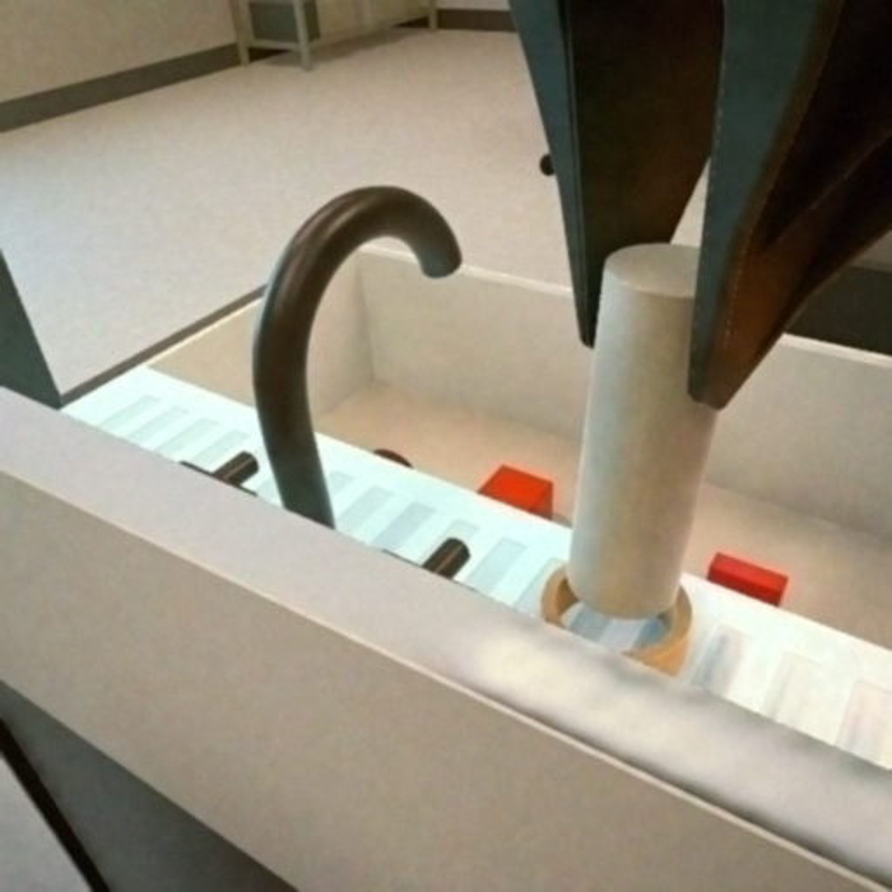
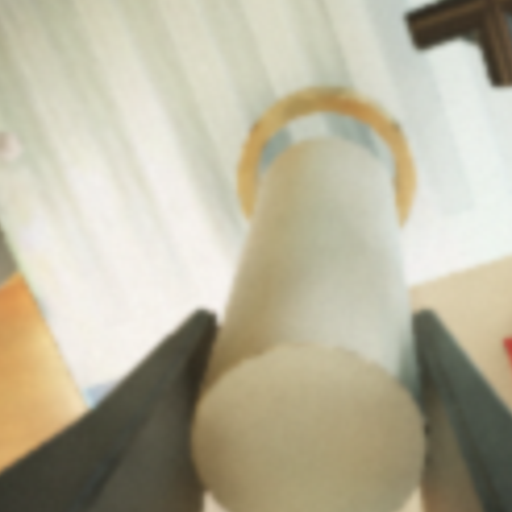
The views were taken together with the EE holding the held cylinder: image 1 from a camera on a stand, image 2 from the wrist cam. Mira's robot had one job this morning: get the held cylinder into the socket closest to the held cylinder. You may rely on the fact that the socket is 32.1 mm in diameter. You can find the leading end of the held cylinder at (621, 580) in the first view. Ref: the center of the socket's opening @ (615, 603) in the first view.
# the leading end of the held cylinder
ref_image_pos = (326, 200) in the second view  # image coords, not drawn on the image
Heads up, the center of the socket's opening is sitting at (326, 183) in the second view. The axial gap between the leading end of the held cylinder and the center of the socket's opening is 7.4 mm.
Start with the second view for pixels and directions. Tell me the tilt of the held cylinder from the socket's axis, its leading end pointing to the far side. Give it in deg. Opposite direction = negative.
-4

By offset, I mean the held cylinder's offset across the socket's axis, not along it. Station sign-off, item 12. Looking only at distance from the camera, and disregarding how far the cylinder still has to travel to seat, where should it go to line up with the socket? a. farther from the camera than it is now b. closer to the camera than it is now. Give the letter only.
b

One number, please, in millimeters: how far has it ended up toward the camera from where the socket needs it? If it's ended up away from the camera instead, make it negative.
-1.8 mm
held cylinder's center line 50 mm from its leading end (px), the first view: (649, 423)
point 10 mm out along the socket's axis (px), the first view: (617, 577)
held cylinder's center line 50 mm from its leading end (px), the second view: (319, 305)
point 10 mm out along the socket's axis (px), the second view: (325, 195)
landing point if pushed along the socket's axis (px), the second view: (326, 191)
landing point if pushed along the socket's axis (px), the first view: (619, 599)

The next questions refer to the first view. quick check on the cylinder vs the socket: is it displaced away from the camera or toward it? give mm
away from the camera, 1.5 mm

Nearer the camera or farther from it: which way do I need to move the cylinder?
Nearer the camera.
